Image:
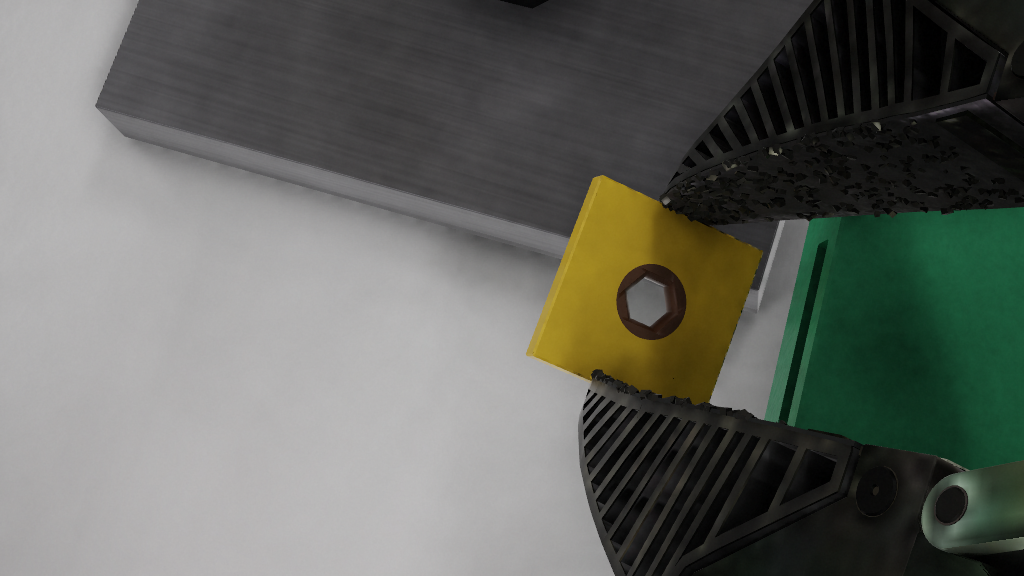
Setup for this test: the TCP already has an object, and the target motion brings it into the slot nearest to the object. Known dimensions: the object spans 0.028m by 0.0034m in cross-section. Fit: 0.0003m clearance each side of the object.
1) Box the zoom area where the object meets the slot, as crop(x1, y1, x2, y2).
crop(500, 136, 940, 576)
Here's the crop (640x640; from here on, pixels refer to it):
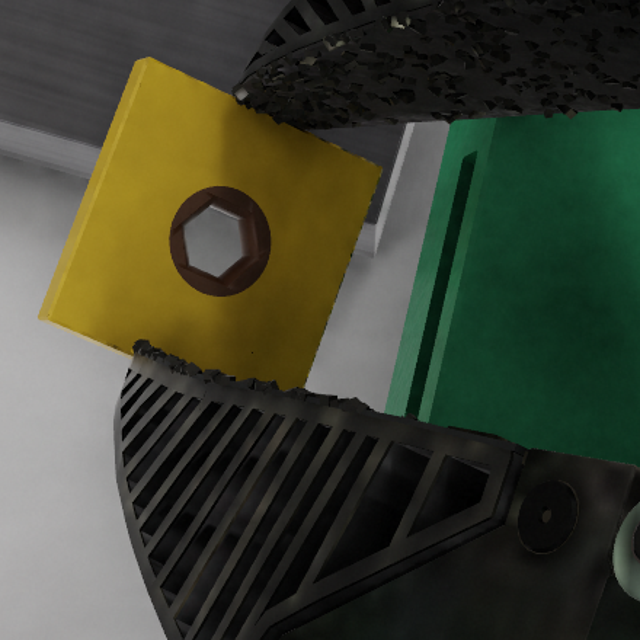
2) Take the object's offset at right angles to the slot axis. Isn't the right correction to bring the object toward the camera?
Yes
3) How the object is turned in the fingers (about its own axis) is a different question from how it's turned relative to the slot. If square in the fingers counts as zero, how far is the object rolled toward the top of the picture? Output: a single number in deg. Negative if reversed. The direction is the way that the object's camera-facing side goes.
-1.5
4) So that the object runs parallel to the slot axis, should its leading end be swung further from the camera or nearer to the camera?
nearer
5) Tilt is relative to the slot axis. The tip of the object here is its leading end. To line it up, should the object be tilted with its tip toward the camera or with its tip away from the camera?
Tilt it 8.3° with its tip toward the camera.
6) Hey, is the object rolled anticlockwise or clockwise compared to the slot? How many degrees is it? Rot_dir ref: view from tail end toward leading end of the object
5.8 degrees clockwise
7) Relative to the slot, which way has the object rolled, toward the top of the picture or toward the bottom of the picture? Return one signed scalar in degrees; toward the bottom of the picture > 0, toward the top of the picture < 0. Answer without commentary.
+5.8
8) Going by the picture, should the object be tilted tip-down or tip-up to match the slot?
tip-up
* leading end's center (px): [331, 294]
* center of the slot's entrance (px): [440, 286]
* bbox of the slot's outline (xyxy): [401, 149, 478, 426]
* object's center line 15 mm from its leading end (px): [205, 237]
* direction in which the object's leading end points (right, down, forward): [0.88, 0.39, 0.28]
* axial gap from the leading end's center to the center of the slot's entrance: 8.8 mm
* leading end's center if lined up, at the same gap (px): [358, 261]
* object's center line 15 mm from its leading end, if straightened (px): [193, 251]
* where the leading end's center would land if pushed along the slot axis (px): [411, 319]
